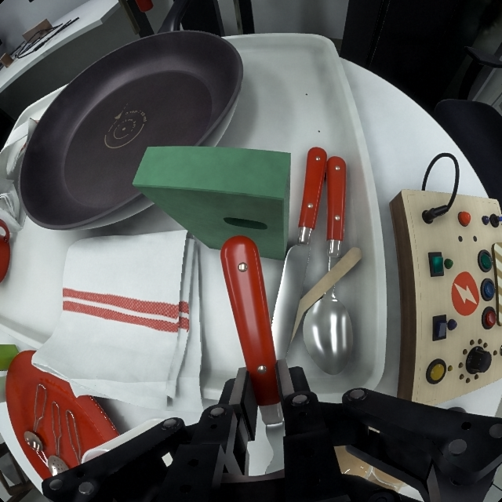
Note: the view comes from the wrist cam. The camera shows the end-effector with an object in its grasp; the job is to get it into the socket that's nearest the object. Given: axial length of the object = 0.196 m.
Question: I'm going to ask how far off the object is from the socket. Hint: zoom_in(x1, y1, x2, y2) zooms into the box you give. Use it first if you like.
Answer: zoom_in(120, 180, 320, 380)
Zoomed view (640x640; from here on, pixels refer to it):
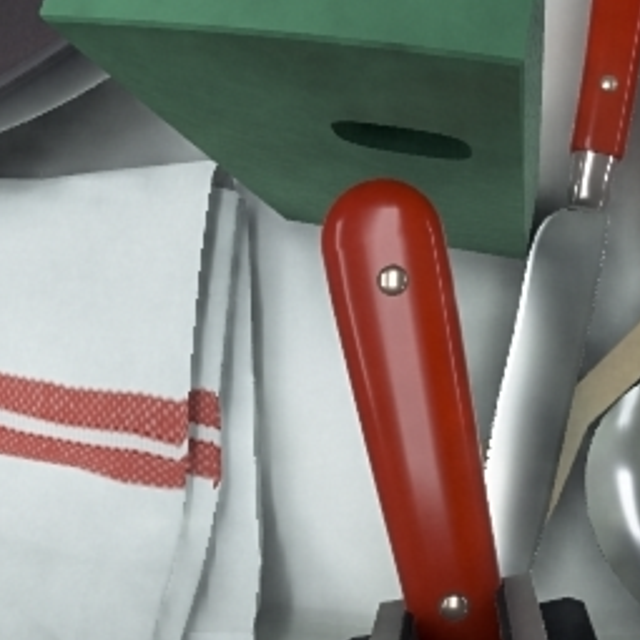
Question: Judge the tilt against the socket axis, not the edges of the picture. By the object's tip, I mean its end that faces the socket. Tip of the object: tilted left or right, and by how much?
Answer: Left by 23°
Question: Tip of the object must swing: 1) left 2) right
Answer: 2
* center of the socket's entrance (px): (401, 140)
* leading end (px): (371, 181)
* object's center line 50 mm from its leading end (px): (433, 495)
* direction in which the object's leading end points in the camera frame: [-0.20, -0.96, 0.19]
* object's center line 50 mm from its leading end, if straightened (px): (305, 494)
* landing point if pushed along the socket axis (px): (380, 140)
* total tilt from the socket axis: 23°
